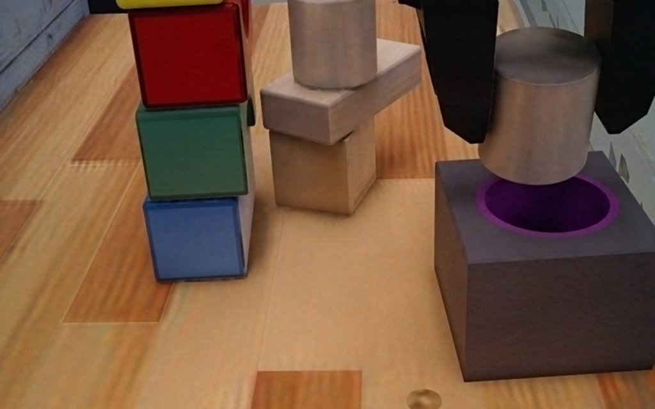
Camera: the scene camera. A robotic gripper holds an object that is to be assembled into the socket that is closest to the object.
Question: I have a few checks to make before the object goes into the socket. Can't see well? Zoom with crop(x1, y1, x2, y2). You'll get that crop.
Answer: crop(305, 0, 655, 350)
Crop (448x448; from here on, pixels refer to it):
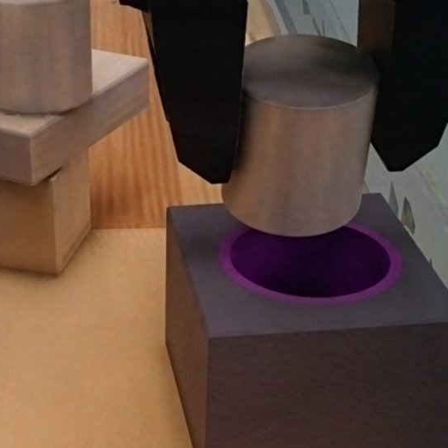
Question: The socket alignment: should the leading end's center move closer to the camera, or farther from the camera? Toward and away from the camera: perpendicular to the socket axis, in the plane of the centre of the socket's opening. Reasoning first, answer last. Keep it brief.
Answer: Leading end at (290, 196), socket at (308, 256)
Gap along the axis ≈ 10.8 mm
Pushed straight in, it lands at (286, 241)
Its miss has a component of 13.2 px farther from the camera
Scale that way ≈ 2.3 px/mm
Offset = 13.2 / 2.3 = 5.7 mm
Answer: closer
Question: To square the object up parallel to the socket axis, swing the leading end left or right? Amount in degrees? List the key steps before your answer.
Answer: Leading end at (290, 196)
30 mm back along its center line: (303, 69)
If it were straight, that would be at (299, 59)
The difference has a component of 5.5 px right
At about 5.3 px/mm, that's 5.5 / 5.3 = 1.0 mm
Its top leans asin(1.0 / 30) = 2° that way, so its leading end points left
Answer: 2 deg right
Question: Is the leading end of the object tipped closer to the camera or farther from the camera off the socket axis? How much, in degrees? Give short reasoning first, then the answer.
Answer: If it were straight, the object would be seen about 64° from end-on
It's seen about 55° from end-on
Its top leans 64 - 55 = 9° closer to the camera, so its leading end points farther from the camera
Answer: 9 deg farther
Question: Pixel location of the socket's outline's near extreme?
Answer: (306, 297)
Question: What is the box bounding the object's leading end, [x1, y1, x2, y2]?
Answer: [220, 158, 360, 238]
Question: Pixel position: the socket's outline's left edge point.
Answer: (229, 251)
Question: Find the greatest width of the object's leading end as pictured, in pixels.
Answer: 139
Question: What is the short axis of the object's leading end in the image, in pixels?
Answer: 79
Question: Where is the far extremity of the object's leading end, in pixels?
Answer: (293, 158)
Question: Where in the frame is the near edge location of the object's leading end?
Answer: (286, 237)
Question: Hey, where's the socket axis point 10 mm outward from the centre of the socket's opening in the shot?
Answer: (312, 213)
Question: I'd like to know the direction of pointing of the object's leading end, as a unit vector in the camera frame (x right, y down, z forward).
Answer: [0.05, 0.78, 0.63]
